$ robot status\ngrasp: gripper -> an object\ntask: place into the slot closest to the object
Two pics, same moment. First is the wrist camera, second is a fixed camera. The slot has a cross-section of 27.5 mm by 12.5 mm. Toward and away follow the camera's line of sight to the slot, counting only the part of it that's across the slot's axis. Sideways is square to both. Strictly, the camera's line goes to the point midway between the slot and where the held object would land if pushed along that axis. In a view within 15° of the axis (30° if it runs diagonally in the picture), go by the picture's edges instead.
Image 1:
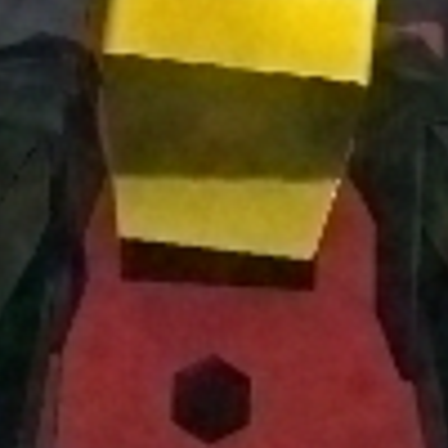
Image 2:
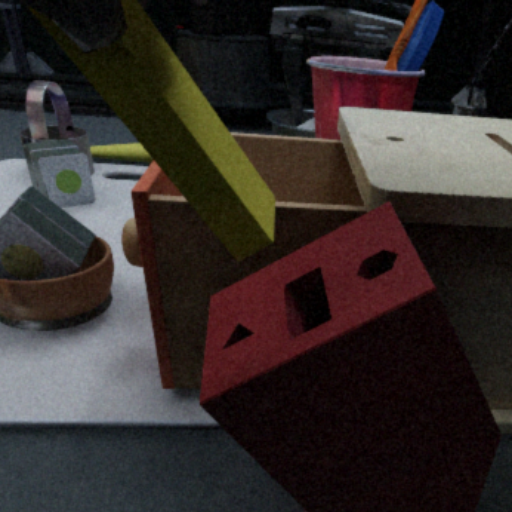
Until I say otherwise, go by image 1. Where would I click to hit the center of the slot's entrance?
(218, 240)
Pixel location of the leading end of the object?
(219, 212)
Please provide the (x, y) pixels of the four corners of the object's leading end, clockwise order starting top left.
(127, 164), (320, 187), (312, 261), (117, 237)
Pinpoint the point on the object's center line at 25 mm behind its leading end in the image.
(224, 161)
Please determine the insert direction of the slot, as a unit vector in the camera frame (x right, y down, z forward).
[0.00, 0.28, 0.96]
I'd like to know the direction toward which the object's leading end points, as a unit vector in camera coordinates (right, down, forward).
[-0.01, 0.34, 0.94]
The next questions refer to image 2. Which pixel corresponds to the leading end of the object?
(259, 229)
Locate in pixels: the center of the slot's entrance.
(305, 300)
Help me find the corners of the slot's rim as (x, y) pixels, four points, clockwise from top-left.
(283, 285), (320, 266), (331, 319), (288, 340)
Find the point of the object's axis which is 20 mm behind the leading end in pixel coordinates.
(206, 159)
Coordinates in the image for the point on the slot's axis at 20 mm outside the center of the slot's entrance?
(267, 243)
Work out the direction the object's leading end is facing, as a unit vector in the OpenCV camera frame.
[0.50, 0.64, 0.59]
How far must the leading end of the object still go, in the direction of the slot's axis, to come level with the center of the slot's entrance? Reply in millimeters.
24 mm
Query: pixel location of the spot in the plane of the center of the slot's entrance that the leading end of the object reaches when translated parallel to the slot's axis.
(306, 300)
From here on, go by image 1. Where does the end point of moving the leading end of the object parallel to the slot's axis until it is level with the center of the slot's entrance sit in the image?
(217, 242)
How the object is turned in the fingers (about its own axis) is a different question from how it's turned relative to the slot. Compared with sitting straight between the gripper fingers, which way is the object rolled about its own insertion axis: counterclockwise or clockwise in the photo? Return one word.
clockwise
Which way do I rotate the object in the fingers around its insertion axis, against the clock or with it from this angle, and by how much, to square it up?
Against the clock, 5°
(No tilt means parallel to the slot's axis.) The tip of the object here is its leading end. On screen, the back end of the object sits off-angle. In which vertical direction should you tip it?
Down
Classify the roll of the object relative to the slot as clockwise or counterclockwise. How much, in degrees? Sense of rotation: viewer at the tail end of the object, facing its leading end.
4° clockwise
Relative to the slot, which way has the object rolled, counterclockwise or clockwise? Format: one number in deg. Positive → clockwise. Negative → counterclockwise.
4
